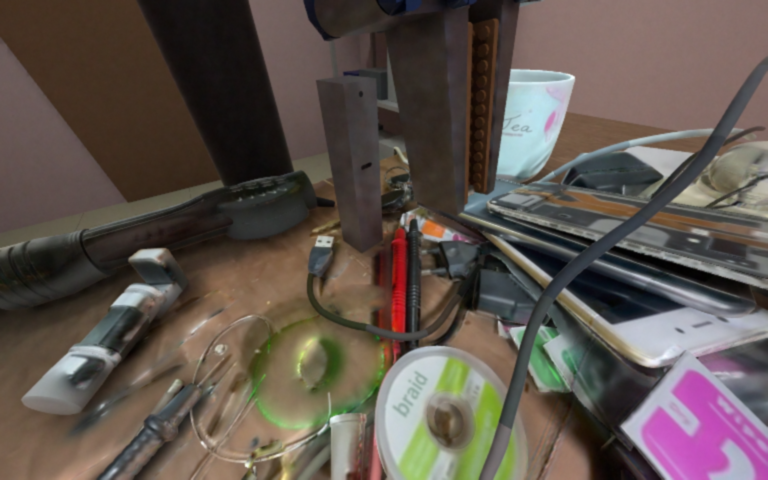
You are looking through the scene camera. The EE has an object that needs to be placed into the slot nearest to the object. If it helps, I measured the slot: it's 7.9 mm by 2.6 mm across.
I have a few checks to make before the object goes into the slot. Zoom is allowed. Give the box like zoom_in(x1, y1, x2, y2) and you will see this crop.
zoom_in(320, 120, 420, 220)
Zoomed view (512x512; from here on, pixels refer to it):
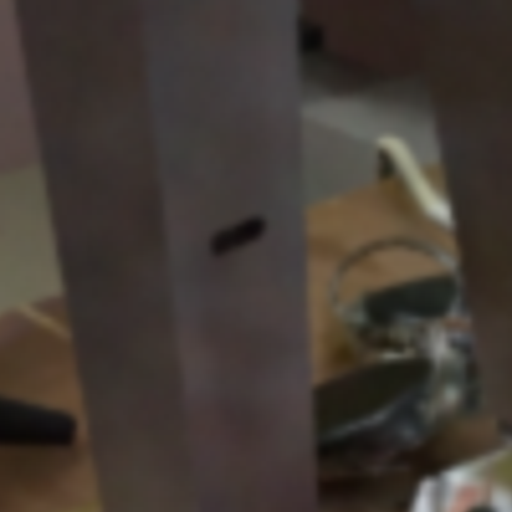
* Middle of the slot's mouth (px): (238, 235)
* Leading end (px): (462, 317)
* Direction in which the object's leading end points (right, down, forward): [-0.67, -0.25, 0.70]
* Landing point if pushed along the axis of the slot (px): (223, 222)
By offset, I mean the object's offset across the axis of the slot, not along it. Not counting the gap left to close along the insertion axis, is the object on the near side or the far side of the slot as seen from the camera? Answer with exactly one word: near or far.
near
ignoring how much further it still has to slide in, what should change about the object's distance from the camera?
make it farther
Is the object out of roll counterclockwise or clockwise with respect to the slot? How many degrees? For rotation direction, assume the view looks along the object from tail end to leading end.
9° clockwise
